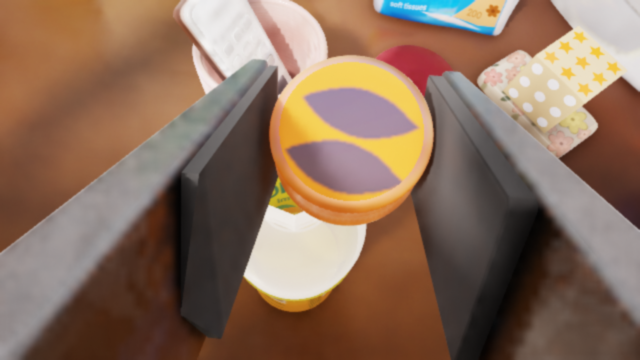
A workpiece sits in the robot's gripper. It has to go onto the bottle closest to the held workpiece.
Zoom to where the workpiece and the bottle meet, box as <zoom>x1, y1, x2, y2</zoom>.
<zoom>180, 50, 480, 350</zoom>
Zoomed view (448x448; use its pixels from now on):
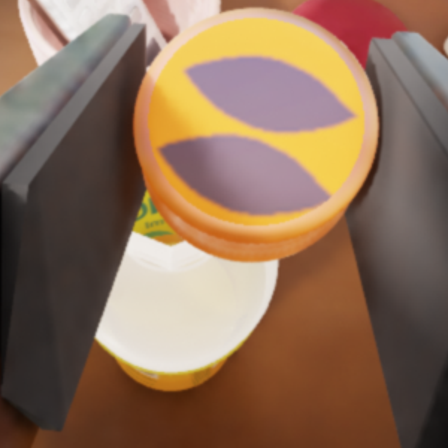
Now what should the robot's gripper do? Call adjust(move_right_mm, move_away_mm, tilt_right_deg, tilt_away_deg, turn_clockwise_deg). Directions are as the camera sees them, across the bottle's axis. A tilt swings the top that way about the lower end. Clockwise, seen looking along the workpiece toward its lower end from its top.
adjust(-13.4, 4.1, 4, 10, 0)
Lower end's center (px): (249, 156)
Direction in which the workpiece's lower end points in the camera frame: [0.03, 0.17, 0.98]
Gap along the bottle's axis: 32.5 mm
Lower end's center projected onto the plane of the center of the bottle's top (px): (230, 215)
